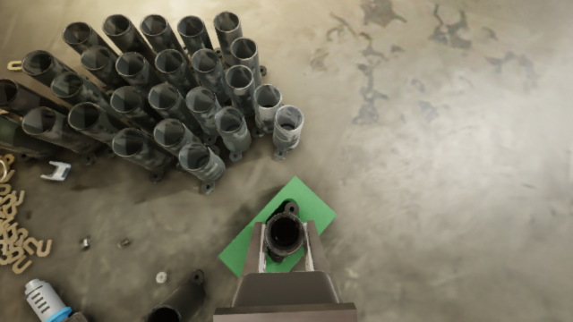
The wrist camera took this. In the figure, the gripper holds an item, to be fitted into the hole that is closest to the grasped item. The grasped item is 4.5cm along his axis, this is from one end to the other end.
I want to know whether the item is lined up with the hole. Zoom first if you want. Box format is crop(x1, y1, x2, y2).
crop(220, 160, 350, 290)
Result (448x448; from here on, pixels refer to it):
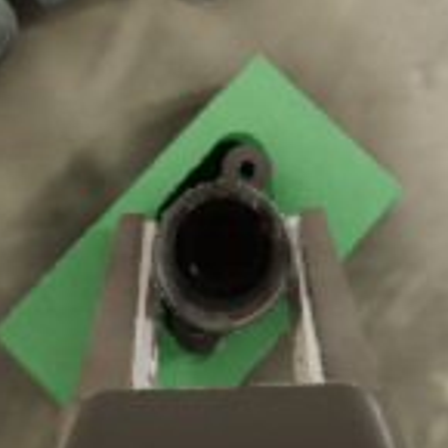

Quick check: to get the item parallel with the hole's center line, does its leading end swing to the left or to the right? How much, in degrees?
left, 3°

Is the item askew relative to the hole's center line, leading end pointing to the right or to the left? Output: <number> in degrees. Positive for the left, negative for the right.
-3

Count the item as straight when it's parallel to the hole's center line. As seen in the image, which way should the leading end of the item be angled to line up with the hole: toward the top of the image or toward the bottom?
top
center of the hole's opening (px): [215, 244]
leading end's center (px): [223, 245]
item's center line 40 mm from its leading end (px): [222, 253]
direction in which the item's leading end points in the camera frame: [0.00, 0.27, 0.96]
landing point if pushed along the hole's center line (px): [223, 244]
